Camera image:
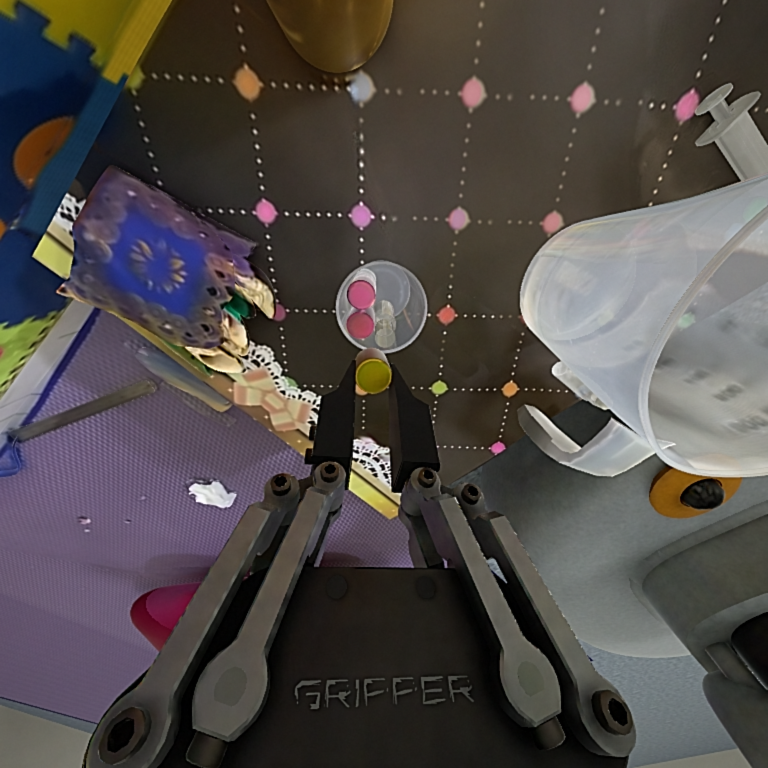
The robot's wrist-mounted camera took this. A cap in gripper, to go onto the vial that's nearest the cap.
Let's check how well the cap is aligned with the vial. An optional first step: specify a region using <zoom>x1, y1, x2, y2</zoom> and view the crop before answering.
<zoom>330, 310, 430, 410</zoom>
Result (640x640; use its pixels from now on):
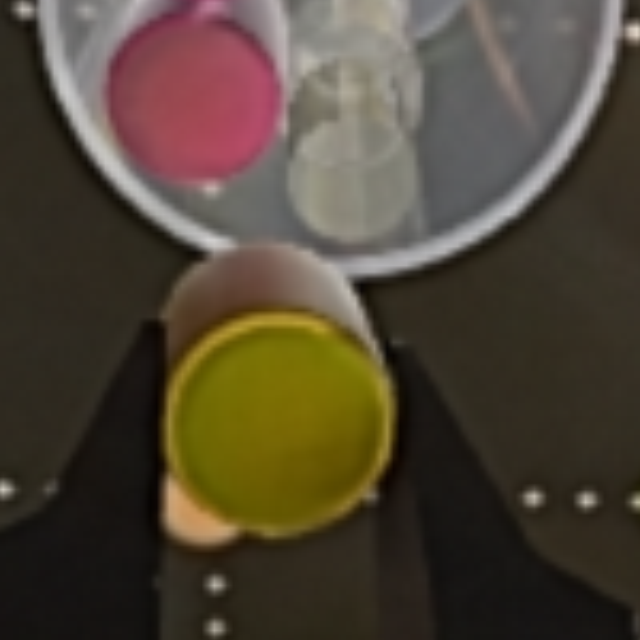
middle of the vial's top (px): (352, 179)
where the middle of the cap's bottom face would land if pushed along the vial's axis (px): (271, 207)
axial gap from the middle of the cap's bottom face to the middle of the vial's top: 33.9 mm
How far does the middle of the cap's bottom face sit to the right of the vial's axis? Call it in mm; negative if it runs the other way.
-7.8
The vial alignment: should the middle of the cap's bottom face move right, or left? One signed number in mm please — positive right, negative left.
+7.8
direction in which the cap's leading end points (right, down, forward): [-0.09, -0.31, 0.95]
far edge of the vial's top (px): (351, 241)
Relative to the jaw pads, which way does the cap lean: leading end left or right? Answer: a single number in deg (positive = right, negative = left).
0
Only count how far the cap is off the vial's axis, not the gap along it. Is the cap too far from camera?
Yes
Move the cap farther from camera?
No
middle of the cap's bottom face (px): (263, 344)
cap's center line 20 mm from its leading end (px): (276, 412)
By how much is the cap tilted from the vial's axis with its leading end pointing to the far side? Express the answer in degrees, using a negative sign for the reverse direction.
+9
